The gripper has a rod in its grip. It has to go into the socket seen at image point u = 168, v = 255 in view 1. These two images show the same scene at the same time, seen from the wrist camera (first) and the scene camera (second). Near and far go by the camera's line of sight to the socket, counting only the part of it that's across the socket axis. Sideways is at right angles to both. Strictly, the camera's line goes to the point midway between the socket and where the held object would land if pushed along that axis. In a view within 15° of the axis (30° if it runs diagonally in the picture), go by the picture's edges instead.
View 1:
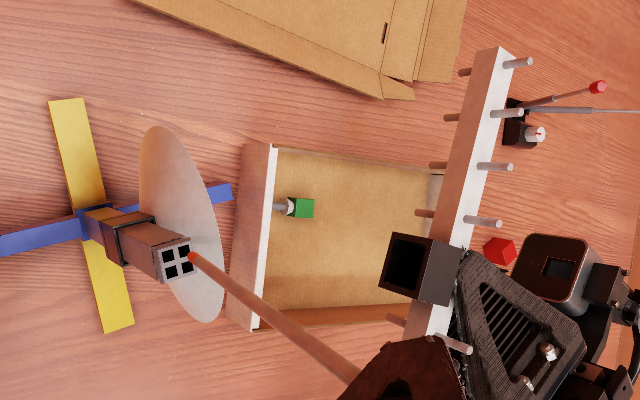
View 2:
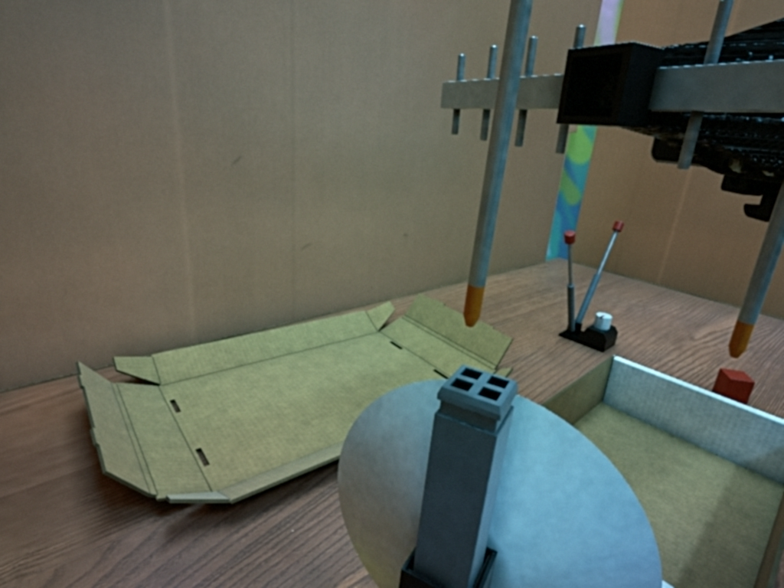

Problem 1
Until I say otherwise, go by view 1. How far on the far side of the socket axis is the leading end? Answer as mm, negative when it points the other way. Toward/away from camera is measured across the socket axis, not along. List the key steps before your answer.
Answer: View 1: leading end at [190, 254], socket at [168, 255]
View 2: leading end at [469, 325], socket at [461, 384]
Let g be the gap along the axis, d the offset away from view 1's camera, and s the offset downward in view 1
s ≈ -5.8 mm
In view 1 it looks 8.6 mm out along the axis: 0.35 g + 0.94 d + 0.03 s = 8.6
In view 2 it looks 18.0 mm out along the axis: 0.87 g + 0.25 d - 0.43 s = 18.0
Solving: g = 17.0 mm, d = 3.0 mm
Answer: 3.0
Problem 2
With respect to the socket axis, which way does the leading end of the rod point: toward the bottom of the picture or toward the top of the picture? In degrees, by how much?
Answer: Up, 3°
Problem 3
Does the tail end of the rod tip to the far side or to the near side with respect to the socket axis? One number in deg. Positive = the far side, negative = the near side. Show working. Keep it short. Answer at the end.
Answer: If it were straight, the rod would be seen about 22° from end-on
It's seen about 21° from end-on
Its tail end leans 22 - 21 = 1° to the near side, so its leading end points to the far side
Answer: -1
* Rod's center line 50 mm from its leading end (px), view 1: [226, 281]
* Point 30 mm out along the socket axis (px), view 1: [187, 267]
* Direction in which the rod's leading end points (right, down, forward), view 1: [-0.51, -0.13, 0.85]
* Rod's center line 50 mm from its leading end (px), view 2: [496, 158]
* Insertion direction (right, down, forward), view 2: [-0.08, 0.94, 0.34]
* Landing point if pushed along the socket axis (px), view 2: [462, 374]
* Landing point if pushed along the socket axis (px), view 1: [178, 248]
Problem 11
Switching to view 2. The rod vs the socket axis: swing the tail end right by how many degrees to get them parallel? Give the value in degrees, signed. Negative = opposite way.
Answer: -1
